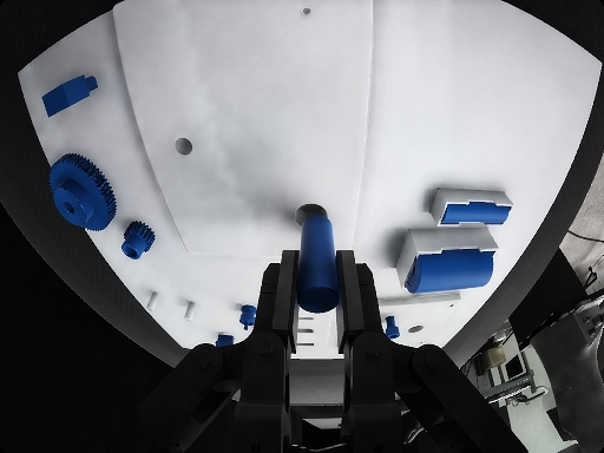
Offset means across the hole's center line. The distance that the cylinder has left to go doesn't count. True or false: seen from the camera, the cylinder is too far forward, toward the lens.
False

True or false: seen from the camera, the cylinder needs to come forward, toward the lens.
True

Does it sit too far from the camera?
Yes.

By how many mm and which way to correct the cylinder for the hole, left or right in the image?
3.0 mm left

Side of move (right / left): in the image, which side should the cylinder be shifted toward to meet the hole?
Left

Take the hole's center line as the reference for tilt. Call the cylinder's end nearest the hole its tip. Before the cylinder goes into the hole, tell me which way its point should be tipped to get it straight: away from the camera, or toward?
Toward

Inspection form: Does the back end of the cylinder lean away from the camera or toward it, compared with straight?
The back end leans 8° toward the camera.
